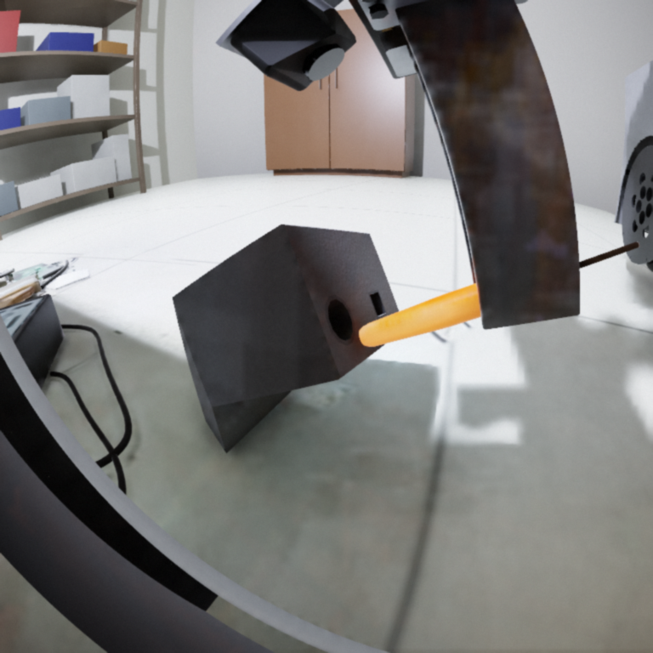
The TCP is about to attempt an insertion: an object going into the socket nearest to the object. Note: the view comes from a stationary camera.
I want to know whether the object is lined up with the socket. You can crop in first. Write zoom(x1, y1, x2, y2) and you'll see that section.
zoom(290, 270, 470, 450)
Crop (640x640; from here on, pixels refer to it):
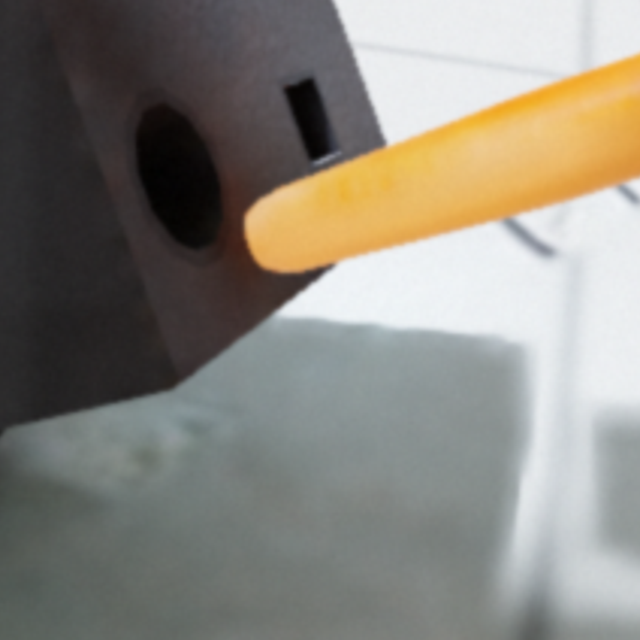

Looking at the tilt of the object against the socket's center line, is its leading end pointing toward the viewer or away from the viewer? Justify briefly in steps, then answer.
If it were straight, the object would be seen about 63° from end-on
It's seen about 68° from end-on
Its back end leans 68 - 63 = 5° away from the viewer, so its leading end points toward the viewer
Answer: Toward

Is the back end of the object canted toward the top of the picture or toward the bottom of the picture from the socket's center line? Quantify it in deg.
0°

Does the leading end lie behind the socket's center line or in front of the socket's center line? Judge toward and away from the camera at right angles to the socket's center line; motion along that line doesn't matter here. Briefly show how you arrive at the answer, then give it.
Leading end at [258, 239], socket at [181, 176]
Gap along the axis ≈ 1.4 mm
Pushed straight in, it lands at [244, 244]
Its miss has a component of 38.7 px away from the viewer
Scale that way ≈ 5.86 px/mm
Offset = 38.7 / 5.86 = 6.6 mm
Answer: Behind
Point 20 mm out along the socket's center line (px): [412, 93]
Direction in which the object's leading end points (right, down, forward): [-0.84, 0.29, 0.46]
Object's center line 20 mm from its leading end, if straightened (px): [482, 168]
